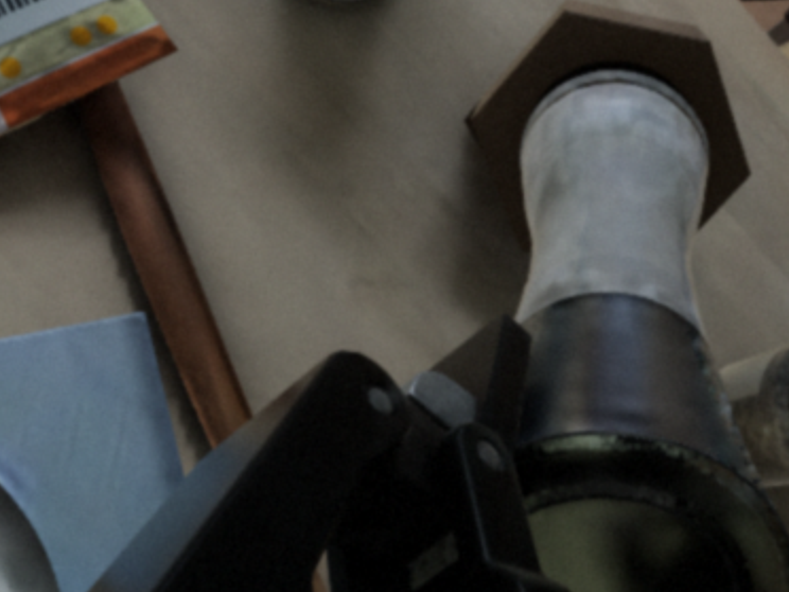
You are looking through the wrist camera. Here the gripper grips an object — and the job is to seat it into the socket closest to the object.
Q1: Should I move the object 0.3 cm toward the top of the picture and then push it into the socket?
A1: No. That move goes the wrong way. Tilt the object's rear end 2.7° to the right and 7.7° toward the top of the picture, pivoting on its leading end. Move the object 0.3 cm toward the bottom of the picture. Then push it straight in.

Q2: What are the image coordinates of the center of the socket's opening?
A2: (613, 148)

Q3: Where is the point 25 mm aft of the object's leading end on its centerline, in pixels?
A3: (614, 191)

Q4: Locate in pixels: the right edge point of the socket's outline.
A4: (701, 146)

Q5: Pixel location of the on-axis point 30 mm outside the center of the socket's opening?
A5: (616, 170)

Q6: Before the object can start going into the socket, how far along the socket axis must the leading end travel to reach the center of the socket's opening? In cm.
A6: Unclear when looking along the axis: roughly 1.5 to 5.3 cm. A look from the side would help.

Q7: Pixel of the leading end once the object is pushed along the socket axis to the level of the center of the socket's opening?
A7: (613, 141)

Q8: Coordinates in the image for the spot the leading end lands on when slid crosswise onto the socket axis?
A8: (616, 168)

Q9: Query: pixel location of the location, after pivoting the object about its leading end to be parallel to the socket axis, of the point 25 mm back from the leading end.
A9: (617, 181)
